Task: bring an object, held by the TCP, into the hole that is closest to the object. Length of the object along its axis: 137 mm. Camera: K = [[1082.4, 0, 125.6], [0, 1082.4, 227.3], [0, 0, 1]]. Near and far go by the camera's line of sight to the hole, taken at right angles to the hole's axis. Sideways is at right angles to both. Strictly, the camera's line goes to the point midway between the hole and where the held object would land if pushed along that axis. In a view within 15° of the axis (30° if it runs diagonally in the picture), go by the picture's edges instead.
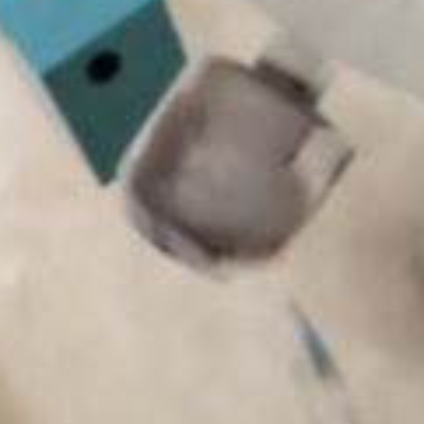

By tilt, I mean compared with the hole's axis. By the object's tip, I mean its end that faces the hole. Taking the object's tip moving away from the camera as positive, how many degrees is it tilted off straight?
22°

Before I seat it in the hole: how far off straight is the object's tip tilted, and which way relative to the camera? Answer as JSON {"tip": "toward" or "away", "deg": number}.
{"tip": "away", "deg": 22}

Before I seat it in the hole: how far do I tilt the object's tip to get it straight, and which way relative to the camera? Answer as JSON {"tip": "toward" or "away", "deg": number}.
{"tip": "toward", "deg": 22}

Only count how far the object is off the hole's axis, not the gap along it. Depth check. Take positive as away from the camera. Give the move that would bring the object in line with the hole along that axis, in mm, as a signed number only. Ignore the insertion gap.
-2.1

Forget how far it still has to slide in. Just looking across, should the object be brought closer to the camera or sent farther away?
closer

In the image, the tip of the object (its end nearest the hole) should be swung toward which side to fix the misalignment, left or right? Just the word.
left

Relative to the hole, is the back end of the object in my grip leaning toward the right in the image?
No

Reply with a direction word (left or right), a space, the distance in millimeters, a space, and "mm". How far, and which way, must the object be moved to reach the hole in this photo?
right 4.8 mm

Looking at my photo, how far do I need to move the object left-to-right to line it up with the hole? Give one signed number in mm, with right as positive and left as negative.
+4.8 mm
